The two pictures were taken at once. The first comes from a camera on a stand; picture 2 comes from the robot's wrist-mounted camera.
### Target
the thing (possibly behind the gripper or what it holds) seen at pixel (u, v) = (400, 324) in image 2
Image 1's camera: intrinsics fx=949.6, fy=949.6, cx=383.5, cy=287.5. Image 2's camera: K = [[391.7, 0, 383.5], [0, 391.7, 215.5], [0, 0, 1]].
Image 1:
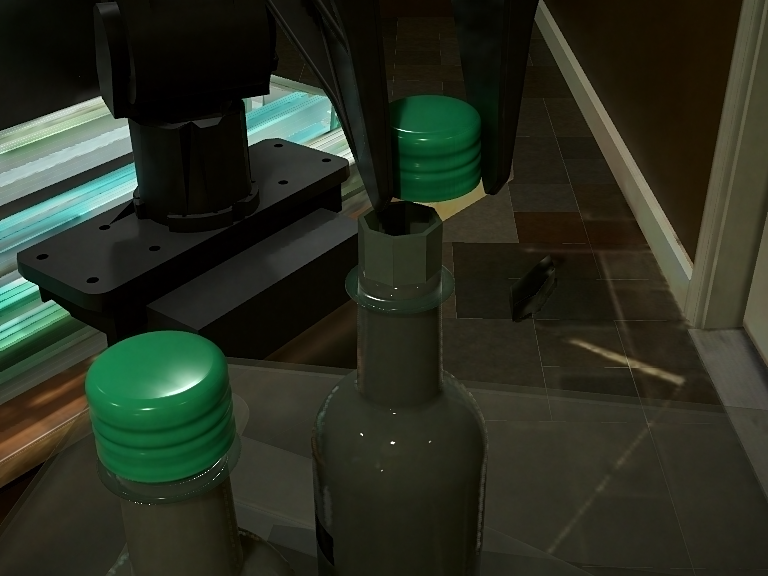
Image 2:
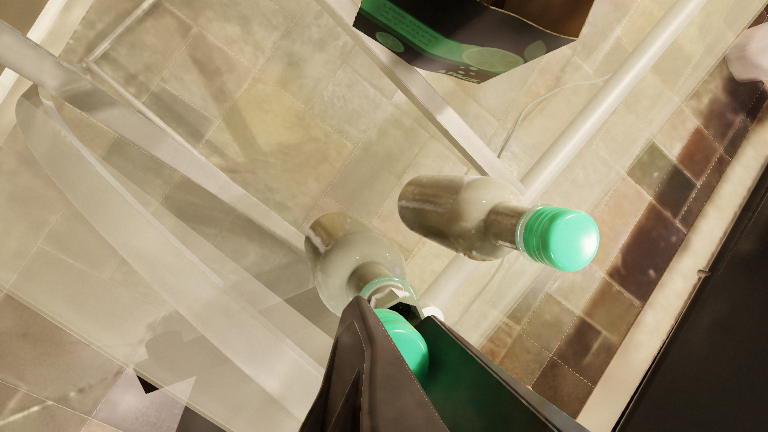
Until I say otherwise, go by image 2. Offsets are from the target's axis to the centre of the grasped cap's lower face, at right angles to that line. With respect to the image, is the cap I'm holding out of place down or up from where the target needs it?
down

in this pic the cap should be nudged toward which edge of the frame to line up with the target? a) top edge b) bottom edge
a

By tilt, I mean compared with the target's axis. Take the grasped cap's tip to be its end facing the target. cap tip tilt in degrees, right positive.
-3

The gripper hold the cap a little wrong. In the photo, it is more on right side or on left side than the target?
Left side

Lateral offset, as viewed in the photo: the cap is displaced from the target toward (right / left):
Left

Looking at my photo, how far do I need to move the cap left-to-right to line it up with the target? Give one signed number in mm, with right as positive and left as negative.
+10.4 mm

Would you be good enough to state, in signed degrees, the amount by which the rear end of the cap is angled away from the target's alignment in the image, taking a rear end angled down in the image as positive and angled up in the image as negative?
-2°

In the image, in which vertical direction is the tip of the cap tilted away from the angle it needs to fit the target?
Down

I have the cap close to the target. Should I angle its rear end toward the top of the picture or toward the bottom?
Bottom
